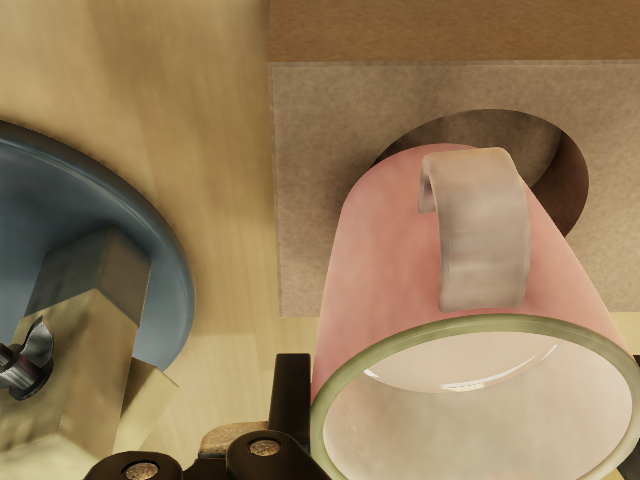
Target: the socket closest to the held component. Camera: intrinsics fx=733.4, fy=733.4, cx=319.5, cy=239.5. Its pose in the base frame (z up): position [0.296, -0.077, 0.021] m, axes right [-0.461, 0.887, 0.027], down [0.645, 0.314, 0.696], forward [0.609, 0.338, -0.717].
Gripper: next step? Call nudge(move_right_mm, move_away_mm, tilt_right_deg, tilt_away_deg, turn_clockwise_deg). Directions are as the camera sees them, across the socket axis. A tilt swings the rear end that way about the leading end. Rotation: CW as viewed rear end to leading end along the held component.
nudge(10.0, 0.1, 0, 3, 0)

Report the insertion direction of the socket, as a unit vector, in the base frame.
[0.00, 0.00, -1.00]

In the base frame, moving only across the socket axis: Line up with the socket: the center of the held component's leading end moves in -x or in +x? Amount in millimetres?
-x, 6.9 mm

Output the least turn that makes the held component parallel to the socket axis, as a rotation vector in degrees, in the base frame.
[-3, 2, 0]

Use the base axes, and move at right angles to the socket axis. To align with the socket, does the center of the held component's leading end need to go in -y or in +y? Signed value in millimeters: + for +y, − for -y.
7.3

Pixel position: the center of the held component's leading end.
(433, 219)

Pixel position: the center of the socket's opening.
(470, 206)

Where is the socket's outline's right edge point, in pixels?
(588, 178)

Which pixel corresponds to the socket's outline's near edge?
(451, 113)

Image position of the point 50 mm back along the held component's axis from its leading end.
(462, 369)

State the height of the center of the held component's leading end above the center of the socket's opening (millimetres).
1.9 mm

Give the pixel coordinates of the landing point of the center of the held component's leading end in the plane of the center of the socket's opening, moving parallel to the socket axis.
(432, 214)
